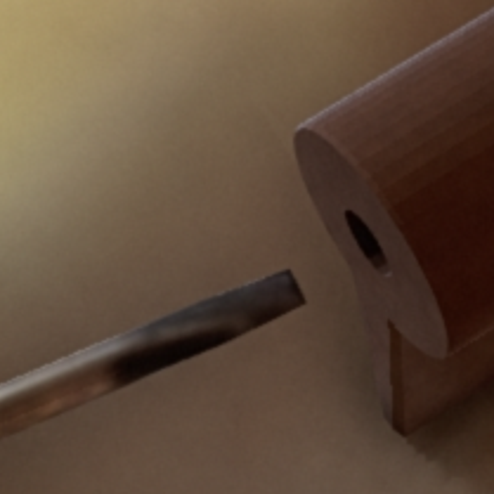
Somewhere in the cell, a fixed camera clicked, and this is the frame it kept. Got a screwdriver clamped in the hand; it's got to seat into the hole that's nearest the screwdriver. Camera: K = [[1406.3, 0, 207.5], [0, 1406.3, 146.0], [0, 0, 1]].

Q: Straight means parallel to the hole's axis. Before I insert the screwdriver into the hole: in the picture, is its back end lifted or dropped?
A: Lifted
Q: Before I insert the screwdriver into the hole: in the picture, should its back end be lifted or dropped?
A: Dropped
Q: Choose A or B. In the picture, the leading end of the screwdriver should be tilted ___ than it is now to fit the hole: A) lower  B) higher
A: B
